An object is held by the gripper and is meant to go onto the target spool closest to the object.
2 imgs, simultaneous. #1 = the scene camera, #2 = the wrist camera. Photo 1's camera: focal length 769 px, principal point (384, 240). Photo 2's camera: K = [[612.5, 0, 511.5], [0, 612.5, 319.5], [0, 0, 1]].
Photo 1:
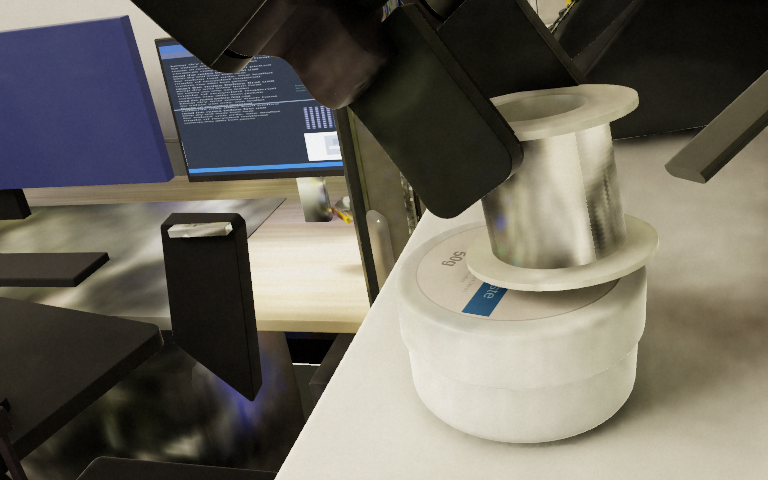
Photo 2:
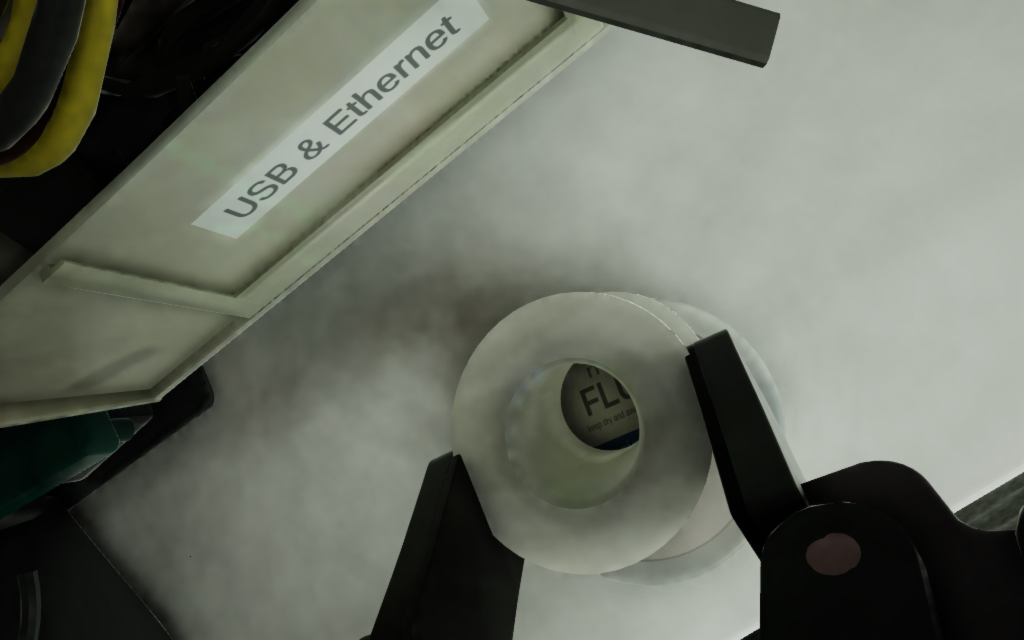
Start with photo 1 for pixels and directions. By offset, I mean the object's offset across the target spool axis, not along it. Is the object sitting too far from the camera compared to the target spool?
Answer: No
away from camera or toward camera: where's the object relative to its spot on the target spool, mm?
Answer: toward camera, 1.8 mm
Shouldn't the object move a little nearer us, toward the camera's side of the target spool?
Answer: No
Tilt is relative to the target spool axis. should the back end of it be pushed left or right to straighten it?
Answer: right
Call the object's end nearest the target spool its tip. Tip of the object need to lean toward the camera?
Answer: No
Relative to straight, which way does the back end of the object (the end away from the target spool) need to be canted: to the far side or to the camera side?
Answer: Camera side
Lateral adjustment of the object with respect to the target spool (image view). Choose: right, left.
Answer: Left
